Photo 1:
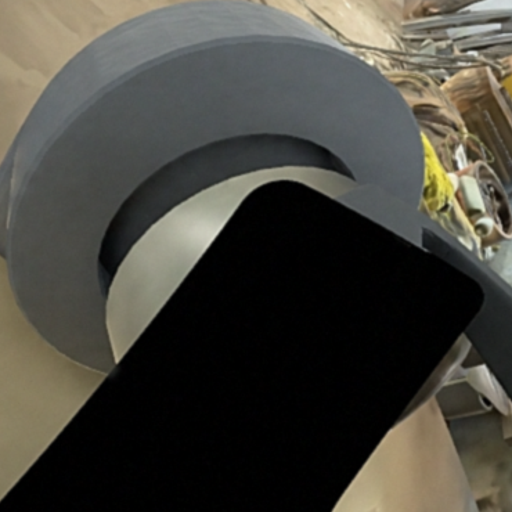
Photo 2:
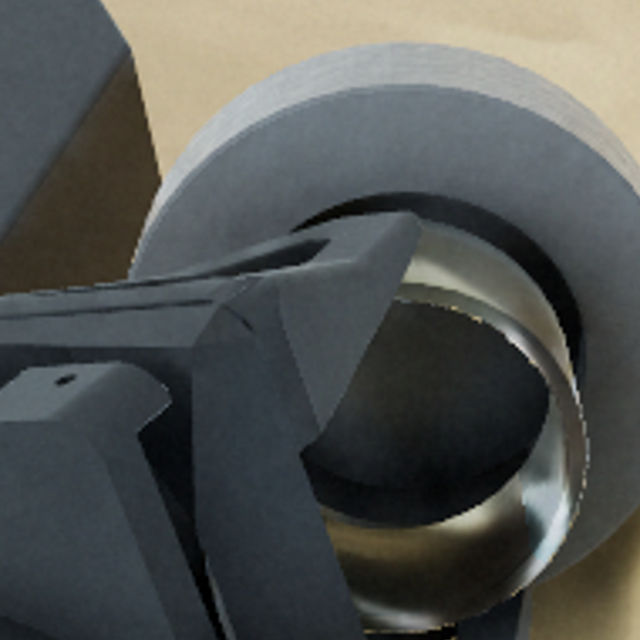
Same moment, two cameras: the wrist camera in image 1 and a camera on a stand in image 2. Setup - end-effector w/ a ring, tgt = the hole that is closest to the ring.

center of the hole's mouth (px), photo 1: [238, 257]
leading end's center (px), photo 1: [254, 292]
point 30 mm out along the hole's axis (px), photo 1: [296, 377]
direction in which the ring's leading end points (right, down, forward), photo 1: [-0.43, -0.73, 0.53]
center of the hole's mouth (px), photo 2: [407, 363]
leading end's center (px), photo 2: [392, 386]
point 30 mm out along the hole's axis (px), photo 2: [406, 442]
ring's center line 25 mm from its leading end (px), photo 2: [394, 450]
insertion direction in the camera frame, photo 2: [-0.05, -0.39, 0.92]
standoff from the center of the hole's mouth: 11.7 mm
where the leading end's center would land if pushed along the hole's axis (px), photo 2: [393, 357]
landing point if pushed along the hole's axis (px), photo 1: [234, 250]
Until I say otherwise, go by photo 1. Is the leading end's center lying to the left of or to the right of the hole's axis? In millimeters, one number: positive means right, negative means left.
-0.1
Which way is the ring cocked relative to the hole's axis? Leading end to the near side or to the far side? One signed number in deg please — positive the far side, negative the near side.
-1
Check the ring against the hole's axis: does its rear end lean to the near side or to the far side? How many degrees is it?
far side, 1°
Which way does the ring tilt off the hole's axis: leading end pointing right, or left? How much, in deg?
left, 2°
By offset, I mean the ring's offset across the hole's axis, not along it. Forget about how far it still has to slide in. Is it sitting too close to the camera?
Yes
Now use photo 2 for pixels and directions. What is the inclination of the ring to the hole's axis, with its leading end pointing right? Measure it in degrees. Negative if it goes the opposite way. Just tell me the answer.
-1
